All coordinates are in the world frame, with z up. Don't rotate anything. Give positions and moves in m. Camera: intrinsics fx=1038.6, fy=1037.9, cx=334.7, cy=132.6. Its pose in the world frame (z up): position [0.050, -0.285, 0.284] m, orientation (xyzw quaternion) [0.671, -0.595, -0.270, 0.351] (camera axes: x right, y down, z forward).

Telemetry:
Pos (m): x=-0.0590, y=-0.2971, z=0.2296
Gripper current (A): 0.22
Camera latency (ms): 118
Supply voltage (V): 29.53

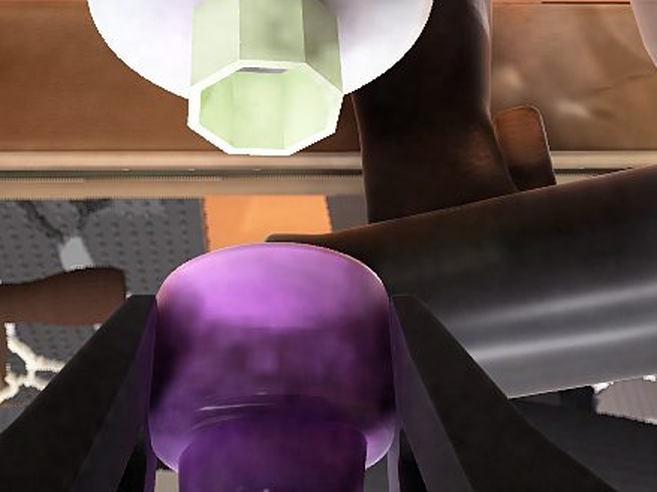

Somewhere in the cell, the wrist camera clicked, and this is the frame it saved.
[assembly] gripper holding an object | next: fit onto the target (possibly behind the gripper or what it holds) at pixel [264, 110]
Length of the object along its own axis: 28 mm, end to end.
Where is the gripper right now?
x=-0.0590, y=-0.2971, z=0.2296
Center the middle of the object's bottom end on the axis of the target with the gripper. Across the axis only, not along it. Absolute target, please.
x=-0.0618, y=-0.2969, z=0.2296
